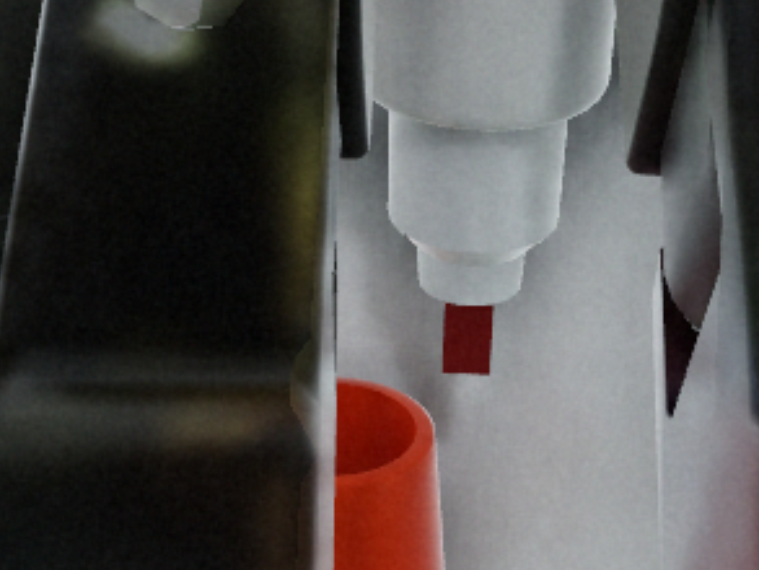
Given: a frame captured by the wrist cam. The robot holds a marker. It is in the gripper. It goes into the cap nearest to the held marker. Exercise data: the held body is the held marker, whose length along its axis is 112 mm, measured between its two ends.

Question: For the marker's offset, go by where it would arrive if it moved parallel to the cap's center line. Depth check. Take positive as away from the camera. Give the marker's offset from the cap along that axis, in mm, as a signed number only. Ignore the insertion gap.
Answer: -2.5
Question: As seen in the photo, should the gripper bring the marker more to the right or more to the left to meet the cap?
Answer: It should bring it more to the left.
